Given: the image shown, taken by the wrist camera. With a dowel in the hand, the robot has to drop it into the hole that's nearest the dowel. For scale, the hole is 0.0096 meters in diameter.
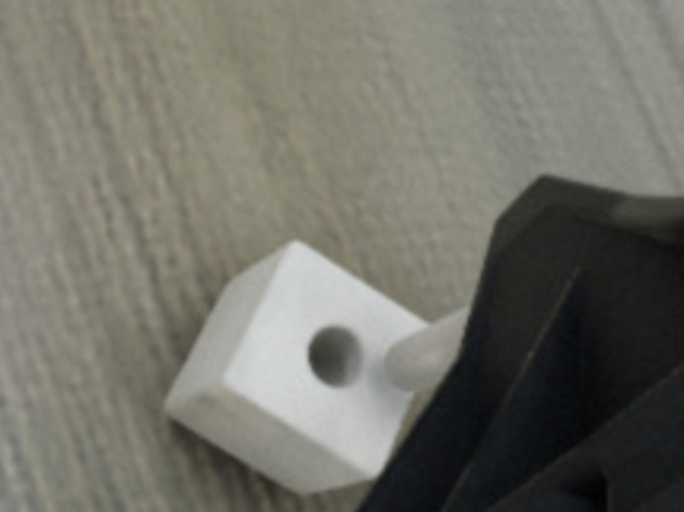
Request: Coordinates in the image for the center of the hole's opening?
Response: (338, 356)
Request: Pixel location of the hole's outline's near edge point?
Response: (311, 366)
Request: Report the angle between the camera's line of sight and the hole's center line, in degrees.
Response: 30
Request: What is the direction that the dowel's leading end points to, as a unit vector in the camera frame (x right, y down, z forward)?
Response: [-0.48, 0.45, 0.75]
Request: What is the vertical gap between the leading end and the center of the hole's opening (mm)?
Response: 2.9
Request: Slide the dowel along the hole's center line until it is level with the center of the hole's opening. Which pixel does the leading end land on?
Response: (398, 369)
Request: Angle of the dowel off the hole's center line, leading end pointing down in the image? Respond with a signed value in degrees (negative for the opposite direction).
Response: 1
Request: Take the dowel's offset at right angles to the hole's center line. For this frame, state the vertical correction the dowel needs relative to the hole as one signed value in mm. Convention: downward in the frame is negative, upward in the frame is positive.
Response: +5.7 mm
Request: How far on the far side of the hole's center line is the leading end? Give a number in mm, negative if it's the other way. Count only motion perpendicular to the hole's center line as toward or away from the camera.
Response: 9.5
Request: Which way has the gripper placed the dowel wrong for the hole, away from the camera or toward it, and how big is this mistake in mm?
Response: Away from the camera, 9.5 mm.
